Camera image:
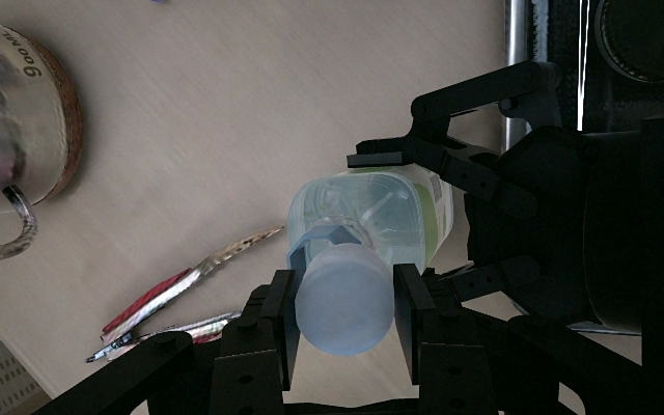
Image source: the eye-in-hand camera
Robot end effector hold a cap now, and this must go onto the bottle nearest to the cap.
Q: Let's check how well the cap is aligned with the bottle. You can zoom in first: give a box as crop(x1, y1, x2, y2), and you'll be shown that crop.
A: crop(220, 145, 490, 415)
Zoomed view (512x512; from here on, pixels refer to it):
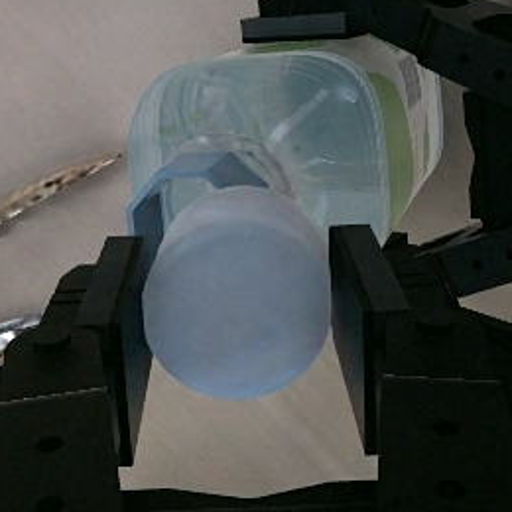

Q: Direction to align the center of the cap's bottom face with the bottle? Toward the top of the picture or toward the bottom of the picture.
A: up

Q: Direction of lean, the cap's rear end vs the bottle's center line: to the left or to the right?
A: right
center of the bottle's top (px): [188, 233]
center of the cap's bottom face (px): [243, 268]
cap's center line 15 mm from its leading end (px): [245, 301]
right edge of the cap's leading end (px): [330, 268]
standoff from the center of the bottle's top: 8.6 mm
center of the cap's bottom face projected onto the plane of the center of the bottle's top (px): [255, 253]
